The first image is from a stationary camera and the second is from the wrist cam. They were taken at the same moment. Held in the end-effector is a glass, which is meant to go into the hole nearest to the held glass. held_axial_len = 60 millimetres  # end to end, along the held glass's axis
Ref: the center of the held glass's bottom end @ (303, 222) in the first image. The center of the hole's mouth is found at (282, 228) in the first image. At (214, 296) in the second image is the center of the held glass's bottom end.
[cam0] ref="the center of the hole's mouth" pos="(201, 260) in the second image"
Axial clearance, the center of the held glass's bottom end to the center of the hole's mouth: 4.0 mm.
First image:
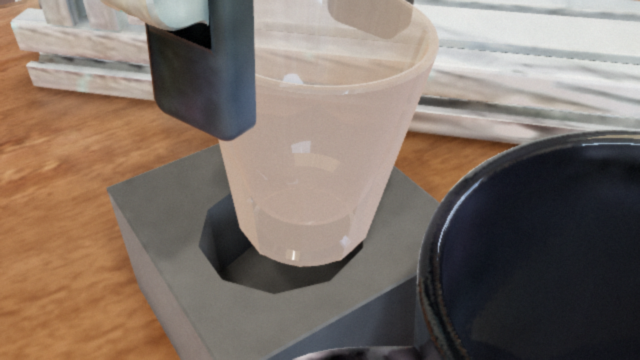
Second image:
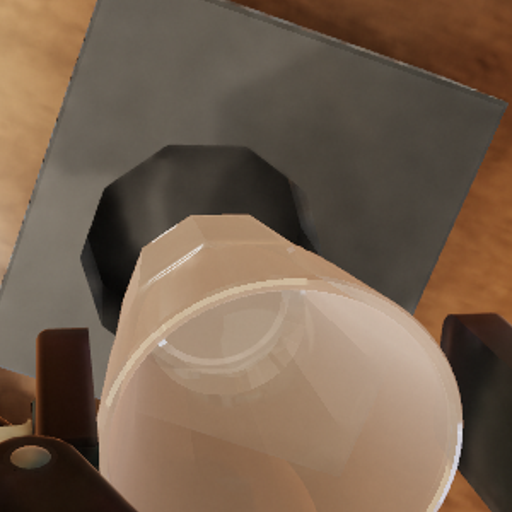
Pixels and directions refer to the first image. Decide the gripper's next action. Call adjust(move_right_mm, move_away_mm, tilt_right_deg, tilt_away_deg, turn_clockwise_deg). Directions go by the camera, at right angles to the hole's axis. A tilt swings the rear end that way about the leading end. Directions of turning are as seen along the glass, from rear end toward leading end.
adjust(-6.1, 2.5, -6, 0, 0)
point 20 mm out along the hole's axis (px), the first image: (277, 174)
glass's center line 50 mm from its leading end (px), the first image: (314, 63)
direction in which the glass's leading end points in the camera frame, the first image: [-0.07, 0.77, 0.64]
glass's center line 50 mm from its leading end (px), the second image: (266, 419)
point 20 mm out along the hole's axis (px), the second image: (210, 291)
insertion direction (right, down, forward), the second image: [0.02, -0.27, 0.96]
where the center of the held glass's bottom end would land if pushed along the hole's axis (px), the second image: (212, 290)
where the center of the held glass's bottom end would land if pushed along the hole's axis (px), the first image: (304, 232)
